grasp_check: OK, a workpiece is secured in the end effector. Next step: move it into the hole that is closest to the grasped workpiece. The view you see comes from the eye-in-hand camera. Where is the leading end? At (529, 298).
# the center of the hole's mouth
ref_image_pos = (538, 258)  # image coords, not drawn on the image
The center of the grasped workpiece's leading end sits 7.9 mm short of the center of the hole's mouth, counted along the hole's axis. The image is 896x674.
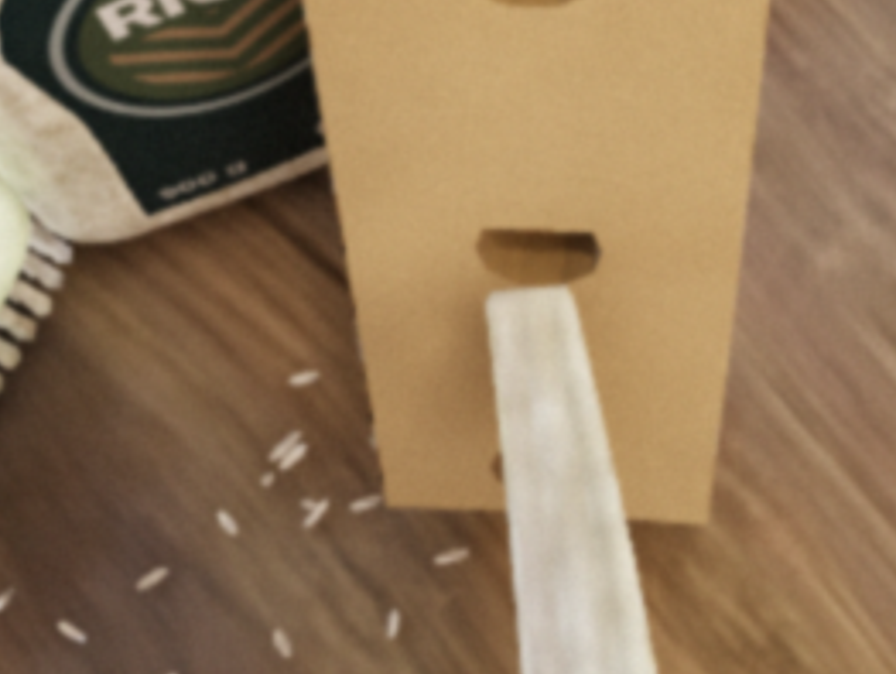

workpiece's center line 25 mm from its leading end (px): (554, 442)
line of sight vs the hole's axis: 39°
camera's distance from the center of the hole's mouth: 18.2 cm
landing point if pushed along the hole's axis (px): (535, 259)
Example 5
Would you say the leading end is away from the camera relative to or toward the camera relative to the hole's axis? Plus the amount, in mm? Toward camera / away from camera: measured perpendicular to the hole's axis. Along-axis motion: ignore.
0 mm
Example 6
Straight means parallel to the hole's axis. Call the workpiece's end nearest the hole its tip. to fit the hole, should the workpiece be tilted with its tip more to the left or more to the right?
right
